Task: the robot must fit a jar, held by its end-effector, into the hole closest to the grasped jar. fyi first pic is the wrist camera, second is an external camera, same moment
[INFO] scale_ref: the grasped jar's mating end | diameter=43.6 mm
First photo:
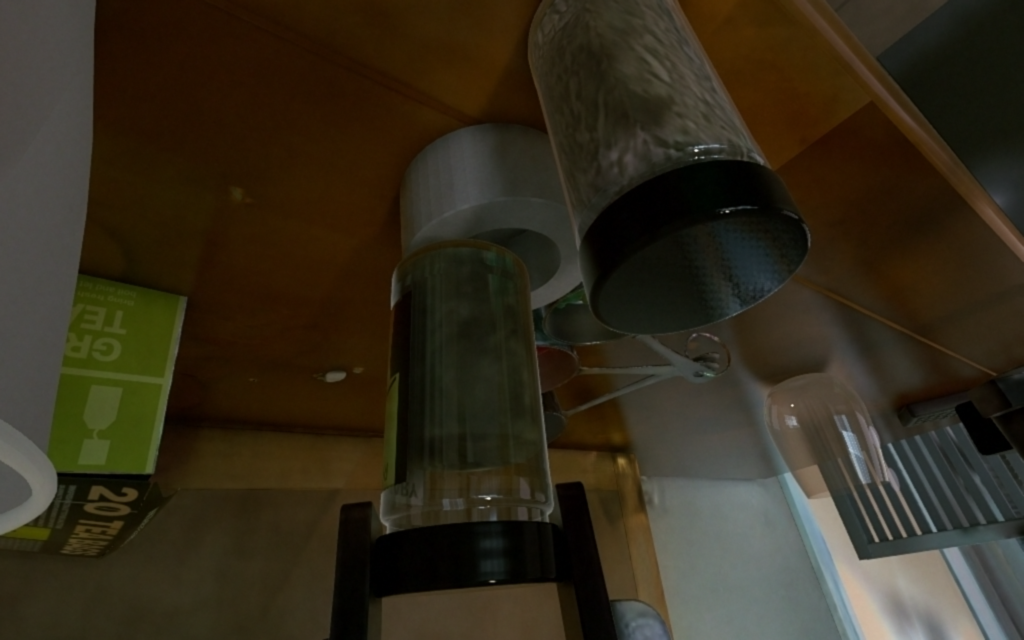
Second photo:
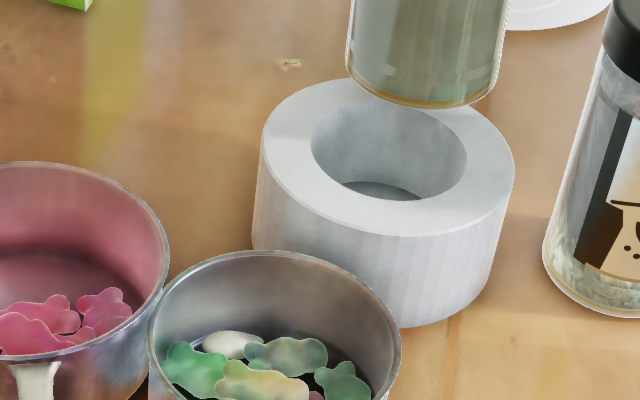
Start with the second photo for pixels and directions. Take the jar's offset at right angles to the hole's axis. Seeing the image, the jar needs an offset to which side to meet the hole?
The left
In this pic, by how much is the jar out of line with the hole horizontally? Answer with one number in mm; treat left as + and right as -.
-4.7 mm
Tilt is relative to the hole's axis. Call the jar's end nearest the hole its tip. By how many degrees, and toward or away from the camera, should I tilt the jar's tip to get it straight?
3 degrees, away from the camera.
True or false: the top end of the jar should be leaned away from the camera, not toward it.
False
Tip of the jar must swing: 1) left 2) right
1
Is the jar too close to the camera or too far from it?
Too far
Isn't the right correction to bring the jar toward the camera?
Yes
